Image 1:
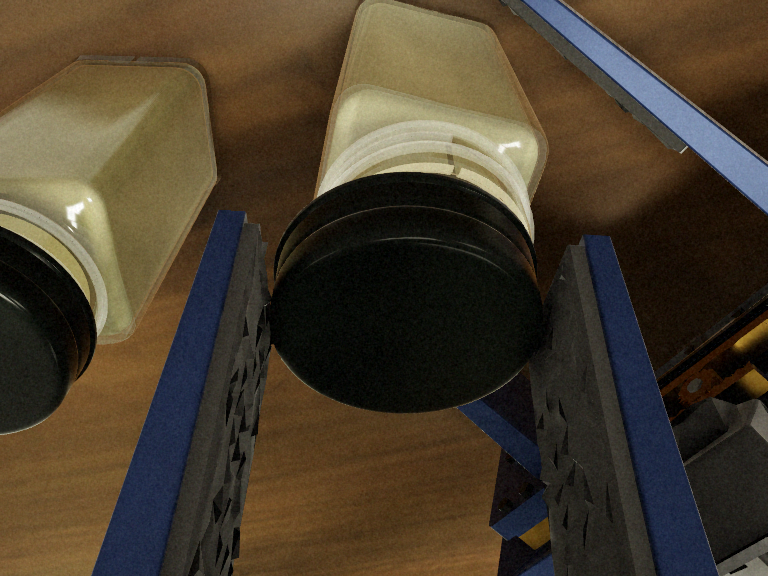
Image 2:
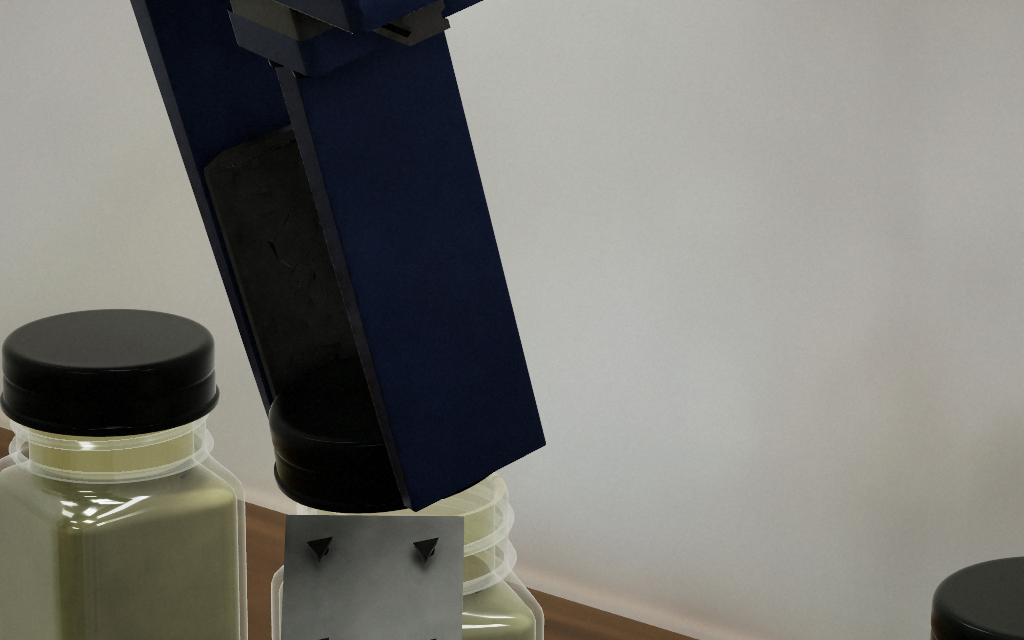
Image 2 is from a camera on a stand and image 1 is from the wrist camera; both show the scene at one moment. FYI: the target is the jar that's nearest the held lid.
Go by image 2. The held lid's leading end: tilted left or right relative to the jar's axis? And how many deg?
8° right

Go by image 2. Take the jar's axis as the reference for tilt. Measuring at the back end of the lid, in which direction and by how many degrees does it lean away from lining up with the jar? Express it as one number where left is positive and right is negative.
+8°

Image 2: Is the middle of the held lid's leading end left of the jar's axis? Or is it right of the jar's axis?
Left

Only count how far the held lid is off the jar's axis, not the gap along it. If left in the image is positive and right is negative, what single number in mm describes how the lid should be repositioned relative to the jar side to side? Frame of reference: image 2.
-2 mm

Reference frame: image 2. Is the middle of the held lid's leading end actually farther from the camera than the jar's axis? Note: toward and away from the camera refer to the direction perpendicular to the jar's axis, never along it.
Yes

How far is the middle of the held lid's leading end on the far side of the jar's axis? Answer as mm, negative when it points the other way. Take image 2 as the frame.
2

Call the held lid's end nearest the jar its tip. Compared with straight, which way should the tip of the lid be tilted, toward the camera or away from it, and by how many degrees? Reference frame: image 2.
Toward the camera, 6°

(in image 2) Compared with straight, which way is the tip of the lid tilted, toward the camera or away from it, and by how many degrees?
Away from the camera, 6°

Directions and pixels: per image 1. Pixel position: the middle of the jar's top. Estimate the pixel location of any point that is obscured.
[423, 261]

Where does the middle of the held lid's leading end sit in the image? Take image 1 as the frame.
[404, 278]

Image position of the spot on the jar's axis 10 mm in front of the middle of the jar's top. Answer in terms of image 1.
[425, 297]

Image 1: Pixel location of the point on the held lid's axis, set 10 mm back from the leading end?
[405, 325]

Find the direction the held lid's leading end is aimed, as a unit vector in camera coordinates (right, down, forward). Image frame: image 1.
[0.01, -0.70, 0.71]

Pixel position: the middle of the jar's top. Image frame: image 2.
[405, 487]

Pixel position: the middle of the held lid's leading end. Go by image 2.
[392, 459]

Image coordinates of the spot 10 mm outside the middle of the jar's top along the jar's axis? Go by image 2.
[404, 433]

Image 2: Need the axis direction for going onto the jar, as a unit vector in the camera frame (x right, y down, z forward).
[0.00, 0.95, 0.30]

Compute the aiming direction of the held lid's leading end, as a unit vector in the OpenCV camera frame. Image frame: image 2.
[0.14, 0.91, 0.39]

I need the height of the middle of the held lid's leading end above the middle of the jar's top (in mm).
4

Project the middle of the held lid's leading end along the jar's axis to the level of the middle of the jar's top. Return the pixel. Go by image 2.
[392, 483]

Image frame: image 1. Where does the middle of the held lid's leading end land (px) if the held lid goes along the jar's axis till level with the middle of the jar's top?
[404, 264]
